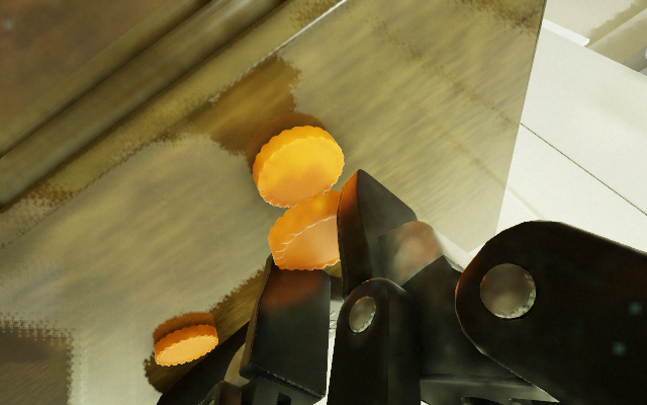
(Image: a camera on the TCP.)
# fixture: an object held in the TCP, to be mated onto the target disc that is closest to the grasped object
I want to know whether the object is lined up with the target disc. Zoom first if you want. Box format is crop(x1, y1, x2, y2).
crop(180, 80, 430, 330)
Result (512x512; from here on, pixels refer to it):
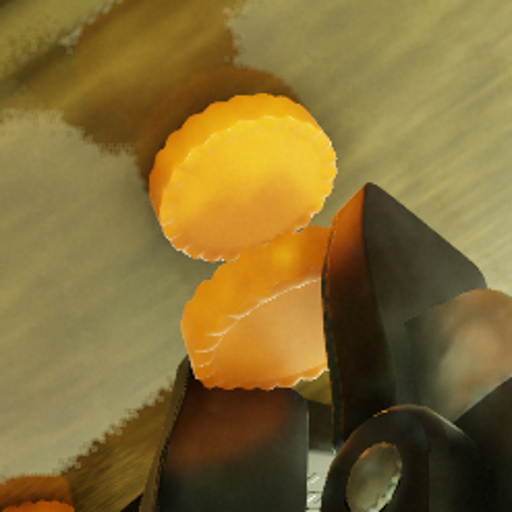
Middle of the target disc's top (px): (252, 196)
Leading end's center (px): (289, 295)
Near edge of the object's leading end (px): (257, 241)
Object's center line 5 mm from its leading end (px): (302, 325)
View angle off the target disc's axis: 48°
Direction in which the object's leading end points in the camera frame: [-0.35, -0.77, 0.53]
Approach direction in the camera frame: [-0.41, -0.70, 0.58]
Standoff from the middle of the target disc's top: 23.2 mm
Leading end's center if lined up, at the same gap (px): (311, 299)
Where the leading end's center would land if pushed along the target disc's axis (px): (232, 189)
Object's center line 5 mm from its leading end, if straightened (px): (304, 322)

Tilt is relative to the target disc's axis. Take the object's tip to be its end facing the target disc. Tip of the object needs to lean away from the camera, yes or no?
Yes

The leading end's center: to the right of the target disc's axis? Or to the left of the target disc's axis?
Left

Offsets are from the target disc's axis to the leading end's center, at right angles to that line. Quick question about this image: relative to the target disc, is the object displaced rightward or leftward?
It's displaced leftward.

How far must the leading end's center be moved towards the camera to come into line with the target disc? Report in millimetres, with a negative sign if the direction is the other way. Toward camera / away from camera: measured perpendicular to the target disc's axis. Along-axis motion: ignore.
-3.9
